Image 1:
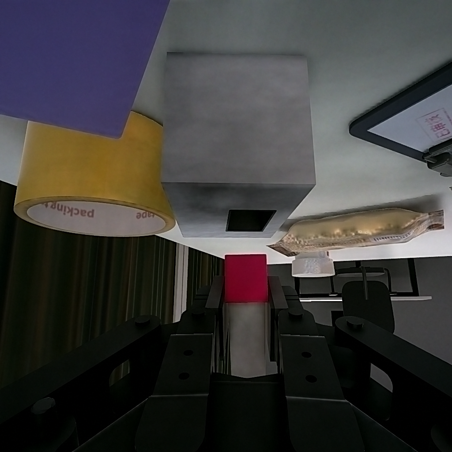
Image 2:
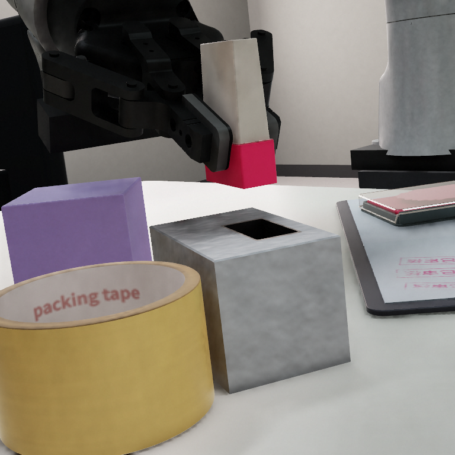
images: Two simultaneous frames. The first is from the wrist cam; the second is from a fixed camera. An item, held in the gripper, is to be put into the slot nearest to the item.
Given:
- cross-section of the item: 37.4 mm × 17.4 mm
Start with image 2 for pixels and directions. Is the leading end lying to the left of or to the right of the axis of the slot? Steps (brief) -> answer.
Leading end at (240, 181), slot at (259, 228)
Gap along the axis ≈ 21.0 mm
Pushed straight in, it lands at (245, 226)
Its miss has a component of 13.6 px to the left
Scale that way ≈ 2.18 px/mm
Offset = 13.6 / 2.18 = 6.2 mm
=> left
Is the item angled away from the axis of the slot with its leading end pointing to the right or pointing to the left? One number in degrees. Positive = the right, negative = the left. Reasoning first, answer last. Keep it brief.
Leading end at (240, 181)
50 mm back along its center line: (230, 71)
If it were straight, that would be at (228, 71)
The difference has a component of 1.7 px to the right
At about 2.25 px/mm, that's 1.7 / 2.25 = 0.8 mm
Its rear end leans asin(0.8 / 50) = 1° that way, so its leading end points to the left
=> -1
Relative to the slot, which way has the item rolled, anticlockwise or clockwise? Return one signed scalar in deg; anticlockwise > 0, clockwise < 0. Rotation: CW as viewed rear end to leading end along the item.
6
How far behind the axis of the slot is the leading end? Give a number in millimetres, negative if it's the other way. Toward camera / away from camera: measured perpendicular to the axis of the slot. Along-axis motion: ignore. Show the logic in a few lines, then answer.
Image 2: leading end at (240, 181), slot at (259, 228)
Image 1: leading end at (245, 259), slot at (248, 222)
Let g be the gap along the axis, d the offset away from image 2's camera, and s the offset to the right in image 2
s ≈ -6.3 mm
In image 2 it looks 22.3 mm out along the axis: 0.98 g + 0.21 d = 22.3
In image 1 it looks -1.5 mm across the axis (right is positive): 0.48 d + 0.88 s = -1.5
Solving: g = 20.9 mm, d = 8.4 mm
=> 8.4
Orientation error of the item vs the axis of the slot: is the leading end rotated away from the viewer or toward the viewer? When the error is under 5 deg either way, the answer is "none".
none
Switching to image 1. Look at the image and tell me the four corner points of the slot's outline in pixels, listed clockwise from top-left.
(231, 210), (274, 211), (261, 231), (227, 230)
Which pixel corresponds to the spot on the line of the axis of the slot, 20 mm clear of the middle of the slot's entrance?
(248, 260)
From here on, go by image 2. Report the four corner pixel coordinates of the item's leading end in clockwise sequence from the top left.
(205, 180), (238, 175), (278, 182), (243, 189)
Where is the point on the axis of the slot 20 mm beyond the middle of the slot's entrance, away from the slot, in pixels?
(254, 185)
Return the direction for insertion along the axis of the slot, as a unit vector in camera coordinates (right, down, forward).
[0.11, 0.97, 0.20]
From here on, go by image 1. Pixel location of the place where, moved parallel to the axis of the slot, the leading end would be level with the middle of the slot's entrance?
(244, 216)
